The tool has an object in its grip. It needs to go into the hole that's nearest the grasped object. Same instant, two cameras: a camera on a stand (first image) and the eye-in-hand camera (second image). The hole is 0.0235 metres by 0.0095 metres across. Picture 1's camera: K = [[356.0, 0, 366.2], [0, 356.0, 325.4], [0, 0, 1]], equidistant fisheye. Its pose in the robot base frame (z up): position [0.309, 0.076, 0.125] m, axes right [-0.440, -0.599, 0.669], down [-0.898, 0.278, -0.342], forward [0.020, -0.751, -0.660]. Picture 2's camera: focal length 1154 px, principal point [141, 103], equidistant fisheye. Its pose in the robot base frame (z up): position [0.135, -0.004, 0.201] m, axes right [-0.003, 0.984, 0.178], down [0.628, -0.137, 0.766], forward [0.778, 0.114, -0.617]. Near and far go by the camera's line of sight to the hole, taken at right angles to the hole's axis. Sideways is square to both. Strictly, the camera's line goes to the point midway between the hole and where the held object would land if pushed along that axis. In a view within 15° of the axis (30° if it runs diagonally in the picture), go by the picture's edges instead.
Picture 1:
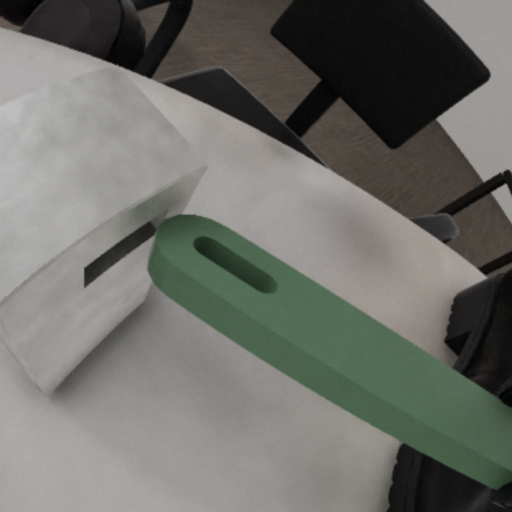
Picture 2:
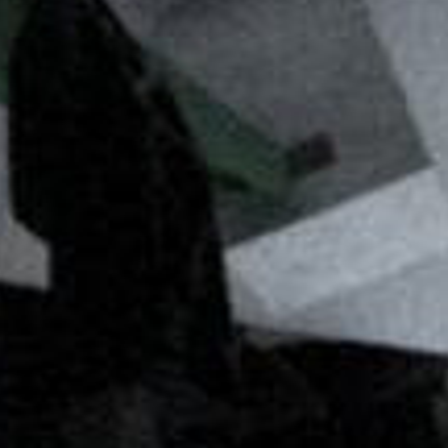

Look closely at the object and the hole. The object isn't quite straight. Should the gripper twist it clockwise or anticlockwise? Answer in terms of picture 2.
anticlockwise
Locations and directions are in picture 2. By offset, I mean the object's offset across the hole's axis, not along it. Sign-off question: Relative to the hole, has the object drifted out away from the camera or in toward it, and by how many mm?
In toward the camera, 2 mm
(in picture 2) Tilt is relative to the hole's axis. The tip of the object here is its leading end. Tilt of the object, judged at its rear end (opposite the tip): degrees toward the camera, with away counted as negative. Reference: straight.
9°
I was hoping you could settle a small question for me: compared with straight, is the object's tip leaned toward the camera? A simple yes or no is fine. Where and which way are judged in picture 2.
No
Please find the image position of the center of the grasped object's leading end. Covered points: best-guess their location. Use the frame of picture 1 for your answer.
[160, 233]
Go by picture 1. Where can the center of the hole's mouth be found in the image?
[125, 247]
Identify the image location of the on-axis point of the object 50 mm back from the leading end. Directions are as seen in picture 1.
[356, 357]
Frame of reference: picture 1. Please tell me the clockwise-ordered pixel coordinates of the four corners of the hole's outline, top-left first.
[84, 267], [169, 208], [159, 231], [83, 289]
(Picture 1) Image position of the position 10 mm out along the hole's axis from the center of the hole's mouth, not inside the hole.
[155, 280]
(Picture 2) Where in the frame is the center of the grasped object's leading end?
[258, 182]
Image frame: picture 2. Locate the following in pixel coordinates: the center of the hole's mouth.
[284, 166]
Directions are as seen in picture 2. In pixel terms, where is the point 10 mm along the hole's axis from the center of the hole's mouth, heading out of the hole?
[270, 145]
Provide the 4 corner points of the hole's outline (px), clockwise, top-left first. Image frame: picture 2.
[233, 169], [326, 130], [338, 163], [242, 202]
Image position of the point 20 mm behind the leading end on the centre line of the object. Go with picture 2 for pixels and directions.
[219, 160]
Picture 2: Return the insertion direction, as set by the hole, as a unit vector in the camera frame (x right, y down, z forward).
[0.41, 0.51, 0.75]
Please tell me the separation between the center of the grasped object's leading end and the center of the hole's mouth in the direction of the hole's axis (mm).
4 mm
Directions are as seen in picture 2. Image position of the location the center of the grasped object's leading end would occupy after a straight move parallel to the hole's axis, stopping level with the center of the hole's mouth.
[263, 190]
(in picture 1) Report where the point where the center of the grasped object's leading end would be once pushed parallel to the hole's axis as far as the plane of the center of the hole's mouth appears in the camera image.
[150, 222]
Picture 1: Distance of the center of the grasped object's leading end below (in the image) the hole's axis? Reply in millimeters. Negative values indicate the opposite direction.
-7
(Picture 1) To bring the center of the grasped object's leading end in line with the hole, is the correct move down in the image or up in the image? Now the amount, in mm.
down, 7 mm
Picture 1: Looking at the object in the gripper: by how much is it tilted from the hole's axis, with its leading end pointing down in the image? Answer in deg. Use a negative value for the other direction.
+13
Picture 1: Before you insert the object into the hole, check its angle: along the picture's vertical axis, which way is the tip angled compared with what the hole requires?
Down
